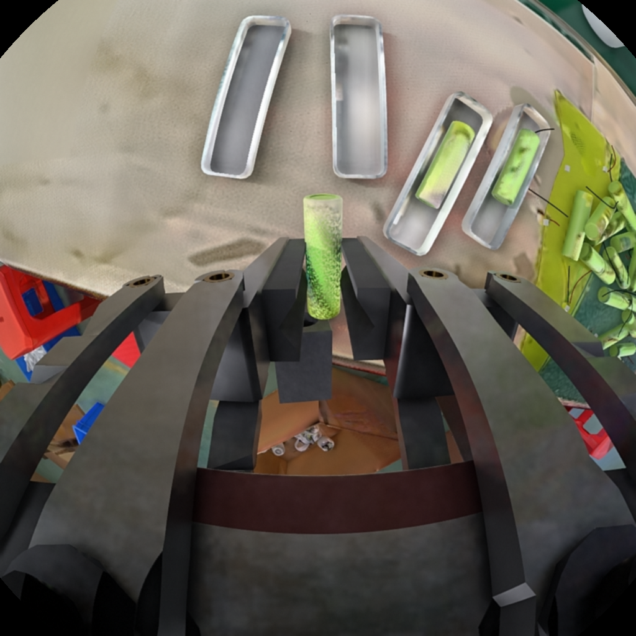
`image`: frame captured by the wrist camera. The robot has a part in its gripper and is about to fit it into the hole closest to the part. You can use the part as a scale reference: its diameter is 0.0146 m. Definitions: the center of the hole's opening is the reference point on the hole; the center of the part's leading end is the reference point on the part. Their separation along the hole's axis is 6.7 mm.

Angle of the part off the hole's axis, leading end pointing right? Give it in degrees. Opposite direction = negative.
1

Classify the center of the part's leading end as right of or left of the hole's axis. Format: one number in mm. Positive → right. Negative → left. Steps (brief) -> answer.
Leading end at (323, 310), hole at (301, 319)
Gap along the axis ≈ 6.7 mm
Pushed straight in, it lands at (324, 323)
Its miss has a component of 22.7 px right
Scale that way ≈ 2.09 px/mm
Offset = 22.7 / 2.09 = 10.9 mm
So: 10.9

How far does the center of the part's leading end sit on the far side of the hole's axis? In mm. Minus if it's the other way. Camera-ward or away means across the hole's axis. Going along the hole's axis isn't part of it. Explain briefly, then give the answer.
Leading end at (323, 310), hole at (301, 319)
Gap along the axis ≈ 6.7 mm
Pushed straight in, it lands at (324, 323)
Its miss has a component of 5.2 px toward the camera
Scale that way ≈ 0.92 px/mm
Offset = 5.2 / 0.92 = 5.7 mm
So: -5.7

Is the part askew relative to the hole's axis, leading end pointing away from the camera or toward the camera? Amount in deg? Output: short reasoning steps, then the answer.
If it were straight, the part would be seen about 66° from end-on
It's seen about 56° from end-on
Its tail end leans 66 - 56 = 10° toward the camera, so its leading end points away from the camera
So: Away, 10°
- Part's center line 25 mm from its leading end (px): (323, 261)
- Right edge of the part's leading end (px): (340, 310)
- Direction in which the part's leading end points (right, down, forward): [0.02, 0.81, 0.58]
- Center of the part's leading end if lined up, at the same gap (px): (300, 306)
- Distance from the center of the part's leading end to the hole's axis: 12.2 mm
